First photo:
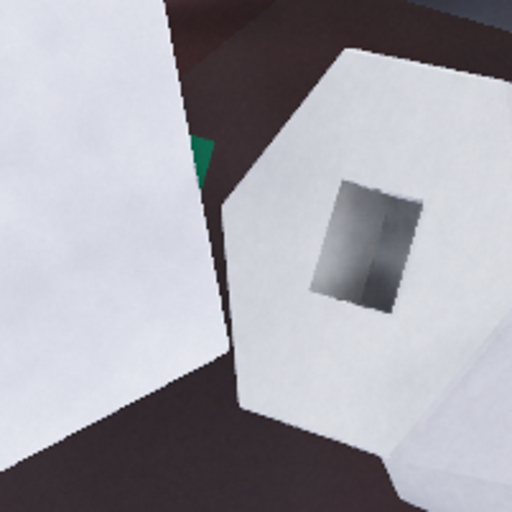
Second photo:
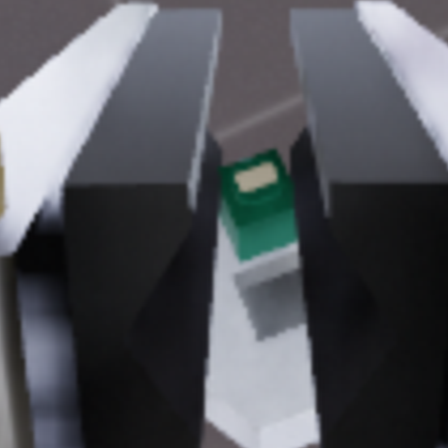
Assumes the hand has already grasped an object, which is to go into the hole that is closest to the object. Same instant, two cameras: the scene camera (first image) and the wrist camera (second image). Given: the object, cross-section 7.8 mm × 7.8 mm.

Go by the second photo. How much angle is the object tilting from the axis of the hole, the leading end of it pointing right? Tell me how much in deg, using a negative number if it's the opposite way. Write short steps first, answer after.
Leading end at (257, 224)
10 mm back along its center line: (256, 185)
If it were straight, that would be at (255, 186)
The difference has a component of 1.7 px right
At about 9.01 px/mm, that's 1.7 / 9.01 = 0.2 mm
Its back end leans asin(0.2 / 10) = 1° that way, so its leading end points left
Final answer: -1
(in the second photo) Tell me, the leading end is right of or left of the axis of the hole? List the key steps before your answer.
Leading end at (257, 224), hole at (280, 294)
Gap along the axis ≈ 27.7 mm
Pushed straight in, it lands at (263, 304)
Its miss has a component of 17.2 px left
Scale that way ≈ 6.98 px/mm
Offset = 17.2 / 6.98 = 2.5 mm
Final answer: Left
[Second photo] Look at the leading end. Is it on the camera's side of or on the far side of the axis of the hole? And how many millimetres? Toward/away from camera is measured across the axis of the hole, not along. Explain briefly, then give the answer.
The second photo: leading end at (257, 224), hole at (280, 294)
The first photo: leading end at (172, 179), hole at (365, 246)
Let g be the gap along the axis, d the offset away from the second photo's camera, and s the offset to the right in the second photo
s ≈ -2.5 mm
In the second photo it looks 8.5 mm out along the axis: 0.36 g + 0.93 d + 0.02 s = 8.5
In the first photo it looks 17.2 mm out along the axis: 0.69 g + 0.22 d + 0.69 s = 17.2
Solving: g = 27.9 mm, d = -1.6 mm
Final answer: 1.6 mm to the camera's side
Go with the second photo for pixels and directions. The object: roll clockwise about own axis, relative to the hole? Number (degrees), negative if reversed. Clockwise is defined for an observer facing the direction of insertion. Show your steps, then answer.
Across its leading end, its midline runs from (227, 235) to (288, 213)
Matched to the hole, that would run from (227, 235) to (288, 213)
So it's rolled about 0°
Final answer: 0
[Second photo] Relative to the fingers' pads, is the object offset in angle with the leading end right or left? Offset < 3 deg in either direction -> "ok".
ok
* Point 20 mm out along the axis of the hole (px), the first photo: (212, 199)
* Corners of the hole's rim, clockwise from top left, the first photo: (341, 179), (424, 200), (390, 315), (308, 291)
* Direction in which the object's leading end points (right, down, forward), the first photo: [0.61, 0.22, 0.76]
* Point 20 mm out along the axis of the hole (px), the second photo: (278, 237)
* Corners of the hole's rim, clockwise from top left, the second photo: (231, 274), (301, 248), (330, 314), (258, 341)
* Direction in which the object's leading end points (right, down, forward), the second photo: [0.00, 0.31, 0.95]
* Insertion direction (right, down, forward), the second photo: [0.02, 0.29, 0.96]
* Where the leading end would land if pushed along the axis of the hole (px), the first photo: (388, 246)
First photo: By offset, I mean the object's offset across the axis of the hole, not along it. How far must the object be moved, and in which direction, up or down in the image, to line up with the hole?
0.6 mm down
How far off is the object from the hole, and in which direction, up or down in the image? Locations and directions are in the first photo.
0.6 mm up
